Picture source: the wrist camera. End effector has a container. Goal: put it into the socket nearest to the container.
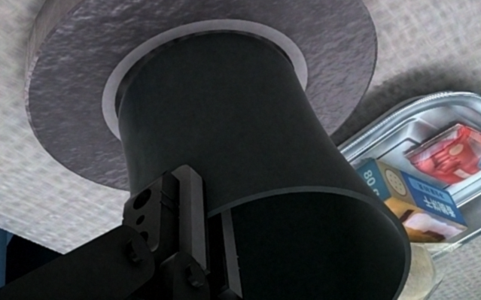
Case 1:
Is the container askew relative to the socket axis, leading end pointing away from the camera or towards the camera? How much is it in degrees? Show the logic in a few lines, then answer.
Leading end at (210,111)
50 mm back along its center line: (240,190)
If it were straight, that would be at (235,211)
The difference has a component of 15.8 px towards the camera
At about 1.36 px/mm, that's 15.8 / 1.36 = 11.6 mm
Its back end leans asin(11.6 / 50) = 13° that way, so its leading end points away from the camera
Answer: 13 degrees away
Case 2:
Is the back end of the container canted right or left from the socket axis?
right
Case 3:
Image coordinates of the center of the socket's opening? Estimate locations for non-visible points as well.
(206,97)
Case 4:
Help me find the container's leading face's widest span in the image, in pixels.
183
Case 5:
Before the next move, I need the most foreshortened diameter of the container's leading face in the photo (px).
144
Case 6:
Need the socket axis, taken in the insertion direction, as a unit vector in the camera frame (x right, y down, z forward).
[-0.16, -0.70, 0.69]
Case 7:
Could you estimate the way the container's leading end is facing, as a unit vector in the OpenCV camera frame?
[-0.19, -0.51, 0.84]
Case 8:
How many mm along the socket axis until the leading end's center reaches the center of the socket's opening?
9.4 mm
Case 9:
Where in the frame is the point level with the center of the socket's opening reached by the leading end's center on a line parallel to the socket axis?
(206,95)
